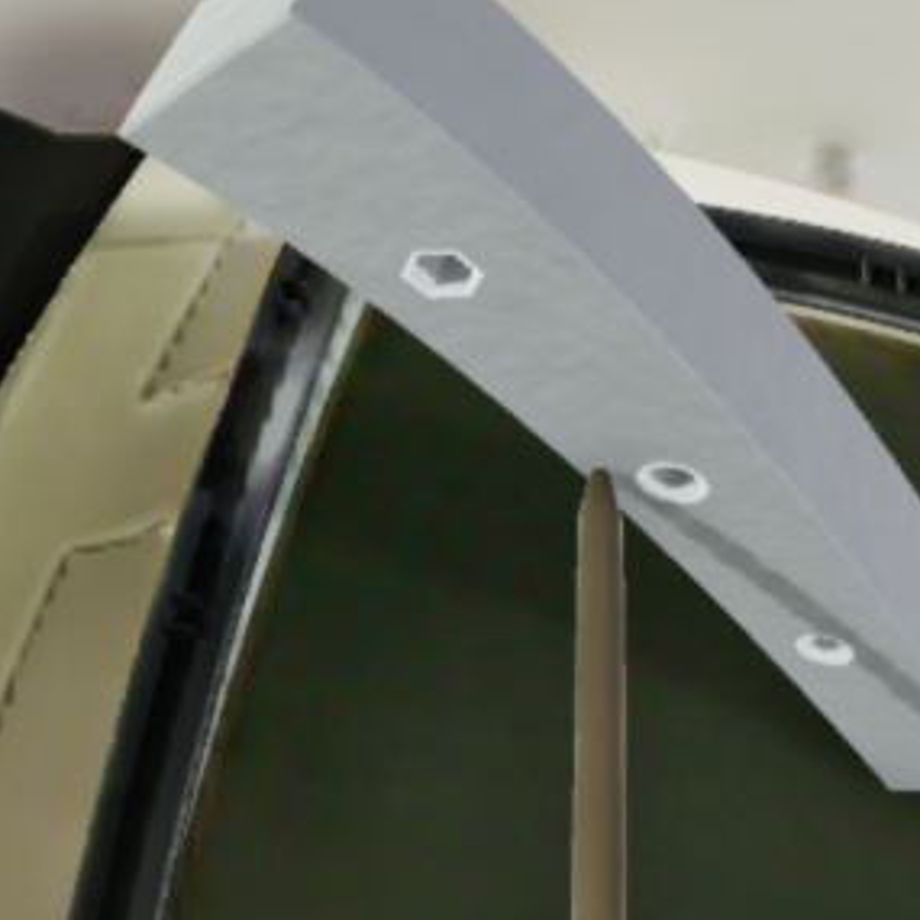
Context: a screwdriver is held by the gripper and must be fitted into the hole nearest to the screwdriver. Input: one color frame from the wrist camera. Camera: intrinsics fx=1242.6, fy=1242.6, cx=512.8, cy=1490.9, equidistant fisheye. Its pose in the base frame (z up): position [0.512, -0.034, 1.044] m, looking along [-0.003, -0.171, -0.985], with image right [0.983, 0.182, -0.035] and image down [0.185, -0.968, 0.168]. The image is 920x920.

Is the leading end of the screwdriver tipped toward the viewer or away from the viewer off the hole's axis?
away
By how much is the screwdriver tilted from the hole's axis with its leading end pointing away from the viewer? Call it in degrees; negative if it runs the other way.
10
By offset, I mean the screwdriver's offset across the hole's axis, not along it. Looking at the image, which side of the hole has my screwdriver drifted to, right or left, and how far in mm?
Left, 9 mm
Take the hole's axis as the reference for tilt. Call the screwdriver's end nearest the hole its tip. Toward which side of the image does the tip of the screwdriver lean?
Left
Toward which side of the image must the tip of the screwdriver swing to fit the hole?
Right
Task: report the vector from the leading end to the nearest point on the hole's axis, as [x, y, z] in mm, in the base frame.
[9.2, 0.0, -1.7]
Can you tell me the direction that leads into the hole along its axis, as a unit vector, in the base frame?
[0.00, 1.00, 0.00]
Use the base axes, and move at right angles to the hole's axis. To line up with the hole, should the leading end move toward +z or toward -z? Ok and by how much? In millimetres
2 mm -z
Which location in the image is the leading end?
[599, 473]
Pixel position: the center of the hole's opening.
[672, 483]
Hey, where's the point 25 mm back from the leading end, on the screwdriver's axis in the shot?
[600, 609]
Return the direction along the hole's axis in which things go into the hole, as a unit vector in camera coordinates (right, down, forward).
[0.18, -0.97, -0.17]
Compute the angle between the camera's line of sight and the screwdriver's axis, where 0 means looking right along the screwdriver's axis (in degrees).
44
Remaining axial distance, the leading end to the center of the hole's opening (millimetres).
2 mm
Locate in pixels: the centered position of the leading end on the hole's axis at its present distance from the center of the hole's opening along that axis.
[671, 492]
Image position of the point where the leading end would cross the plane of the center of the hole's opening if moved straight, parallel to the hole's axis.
[601, 464]
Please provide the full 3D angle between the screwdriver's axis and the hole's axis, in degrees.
13
